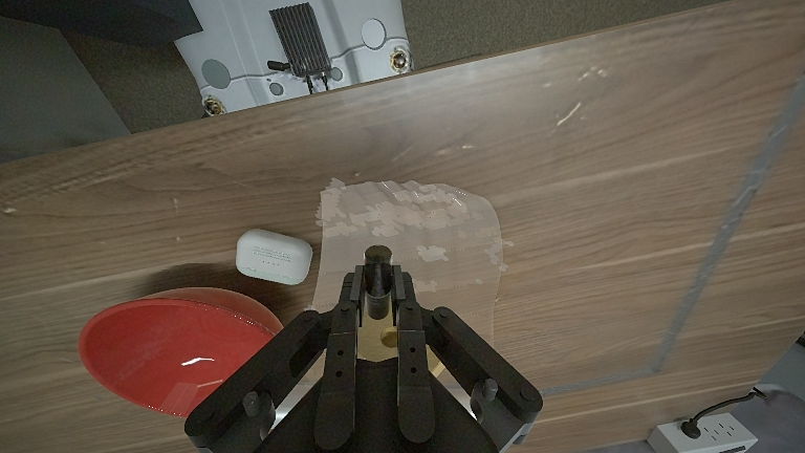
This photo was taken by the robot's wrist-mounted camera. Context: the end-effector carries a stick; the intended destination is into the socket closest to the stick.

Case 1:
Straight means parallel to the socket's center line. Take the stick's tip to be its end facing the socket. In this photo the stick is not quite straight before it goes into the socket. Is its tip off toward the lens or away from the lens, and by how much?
Away from the lens, 9°

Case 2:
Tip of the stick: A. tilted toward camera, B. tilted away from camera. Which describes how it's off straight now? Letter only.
B

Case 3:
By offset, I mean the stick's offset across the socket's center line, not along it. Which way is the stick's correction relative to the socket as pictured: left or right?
Right

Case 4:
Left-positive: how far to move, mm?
-13 mm
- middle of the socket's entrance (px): (391, 337)
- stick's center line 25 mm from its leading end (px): (378, 290)
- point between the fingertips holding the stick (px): (378, 281)
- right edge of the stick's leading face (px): (389, 310)
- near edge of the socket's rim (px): (391, 347)
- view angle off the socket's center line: 38°
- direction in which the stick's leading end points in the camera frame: [-0.06, 0.80, 0.59]
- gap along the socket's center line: 32 mm
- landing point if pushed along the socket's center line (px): (377, 337)
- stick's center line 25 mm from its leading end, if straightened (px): (379, 286)
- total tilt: 9°
